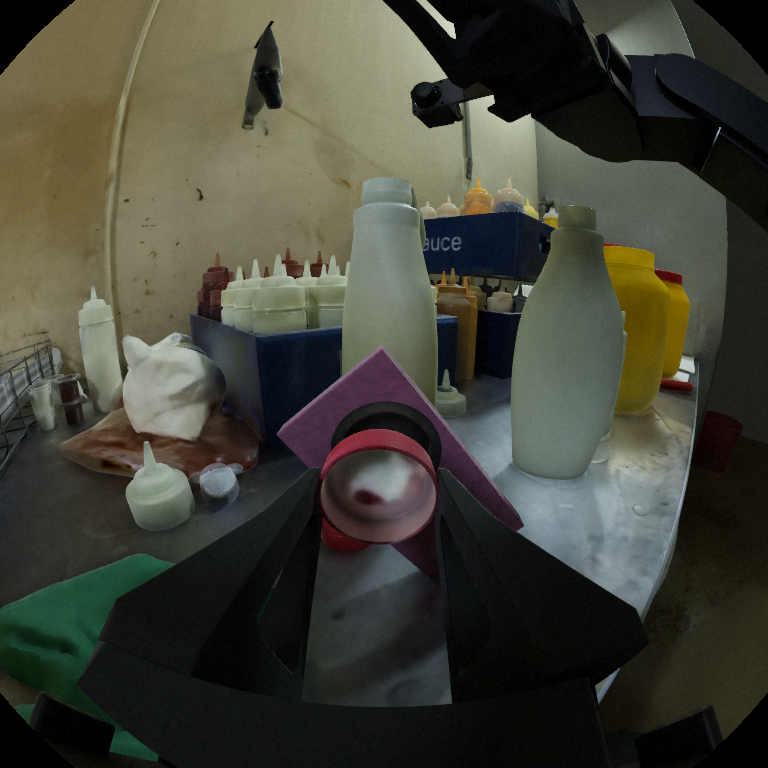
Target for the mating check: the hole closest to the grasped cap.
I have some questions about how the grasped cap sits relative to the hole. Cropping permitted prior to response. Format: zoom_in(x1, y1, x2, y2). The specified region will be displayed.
zoom_in(250, 290, 510, 550)
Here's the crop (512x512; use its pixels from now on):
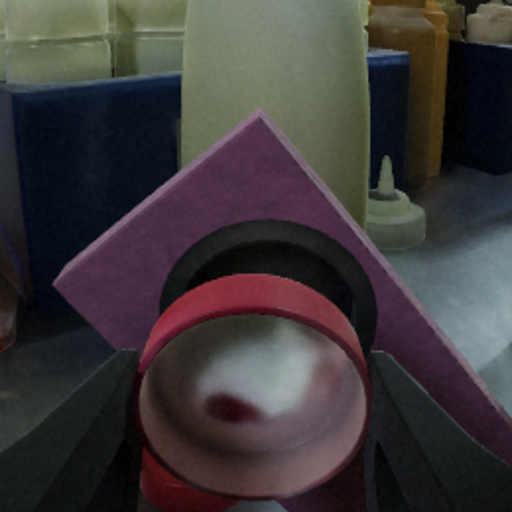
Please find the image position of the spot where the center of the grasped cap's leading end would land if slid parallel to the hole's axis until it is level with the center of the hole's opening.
(259, 285)
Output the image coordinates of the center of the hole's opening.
(267, 322)
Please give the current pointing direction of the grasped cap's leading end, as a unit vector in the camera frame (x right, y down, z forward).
[0.00, -0.28, 0.96]
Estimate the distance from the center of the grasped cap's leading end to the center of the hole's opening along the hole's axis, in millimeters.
33
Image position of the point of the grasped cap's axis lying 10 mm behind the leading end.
(252, 399)
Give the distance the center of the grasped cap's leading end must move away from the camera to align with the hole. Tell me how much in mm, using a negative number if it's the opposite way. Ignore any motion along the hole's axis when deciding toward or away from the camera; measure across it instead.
9
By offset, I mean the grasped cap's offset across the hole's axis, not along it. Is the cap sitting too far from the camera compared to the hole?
No
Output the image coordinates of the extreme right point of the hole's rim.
(355, 326)
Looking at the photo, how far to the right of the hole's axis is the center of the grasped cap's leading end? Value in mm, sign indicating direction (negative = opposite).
-2
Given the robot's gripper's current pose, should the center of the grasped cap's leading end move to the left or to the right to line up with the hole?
Right
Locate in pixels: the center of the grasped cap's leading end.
(253, 367)
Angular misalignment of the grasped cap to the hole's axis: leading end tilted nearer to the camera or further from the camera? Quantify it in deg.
1° further
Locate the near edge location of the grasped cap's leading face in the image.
(258, 270)
